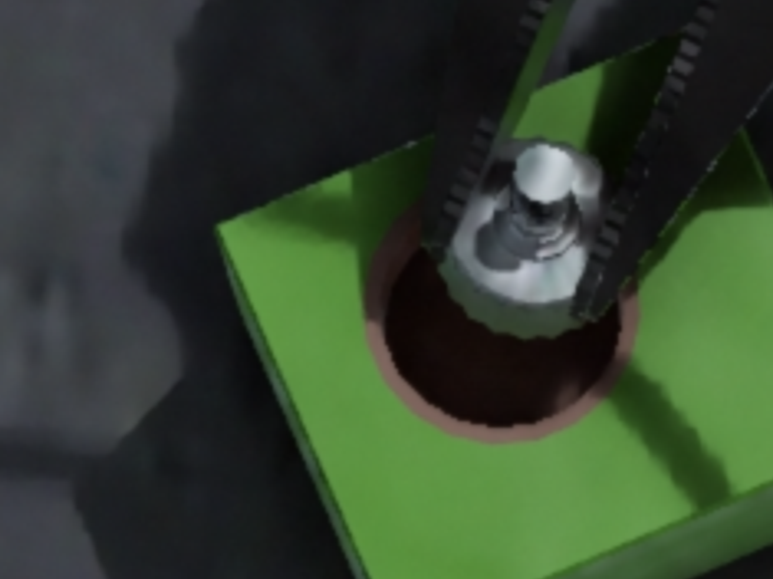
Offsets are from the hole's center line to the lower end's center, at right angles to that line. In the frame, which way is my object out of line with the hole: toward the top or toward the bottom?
top

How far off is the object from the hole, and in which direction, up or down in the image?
3 mm up

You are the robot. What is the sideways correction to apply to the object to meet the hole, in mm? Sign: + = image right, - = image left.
-2 mm

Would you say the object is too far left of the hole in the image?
No

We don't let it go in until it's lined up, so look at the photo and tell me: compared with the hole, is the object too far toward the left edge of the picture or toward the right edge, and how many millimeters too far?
Toward the right edge, 2 mm

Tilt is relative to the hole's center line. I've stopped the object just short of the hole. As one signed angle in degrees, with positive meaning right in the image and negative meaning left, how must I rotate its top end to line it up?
-4°

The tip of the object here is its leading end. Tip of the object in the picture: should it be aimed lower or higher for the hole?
higher

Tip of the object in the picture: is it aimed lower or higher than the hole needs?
lower

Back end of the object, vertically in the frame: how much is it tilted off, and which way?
10°, up
